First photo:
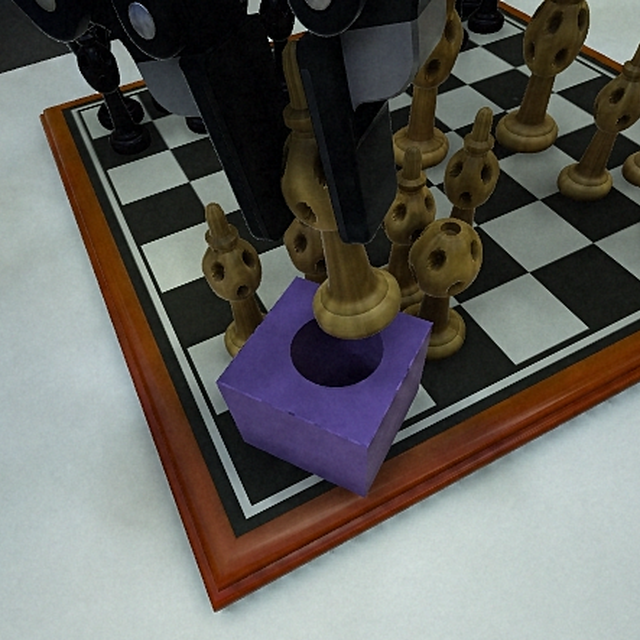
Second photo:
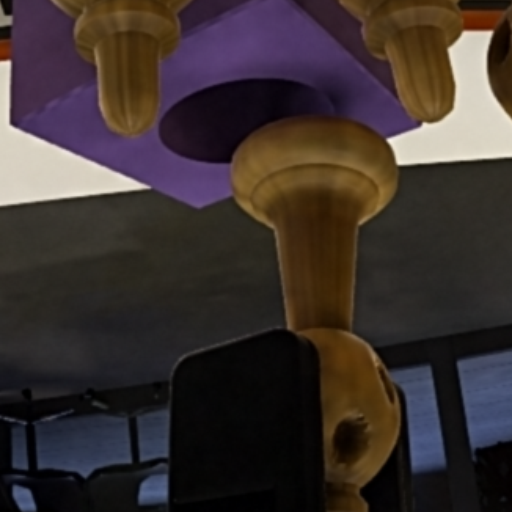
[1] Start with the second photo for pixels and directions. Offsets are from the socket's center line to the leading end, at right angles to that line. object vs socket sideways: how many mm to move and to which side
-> 10.2 mm, left
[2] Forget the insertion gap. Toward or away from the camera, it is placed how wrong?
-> Too much toward the camera
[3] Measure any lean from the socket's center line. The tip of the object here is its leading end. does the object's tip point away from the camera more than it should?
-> yes
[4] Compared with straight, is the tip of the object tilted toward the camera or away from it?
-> The tip is tilted 9° away from the camera.
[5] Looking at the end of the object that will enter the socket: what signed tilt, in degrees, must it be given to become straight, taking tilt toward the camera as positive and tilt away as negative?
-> 9°
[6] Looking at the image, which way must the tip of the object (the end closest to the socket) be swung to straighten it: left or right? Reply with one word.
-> left
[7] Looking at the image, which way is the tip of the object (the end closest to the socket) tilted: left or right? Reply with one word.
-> right
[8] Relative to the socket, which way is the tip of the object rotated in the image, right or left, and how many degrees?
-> Right, 6 degrees
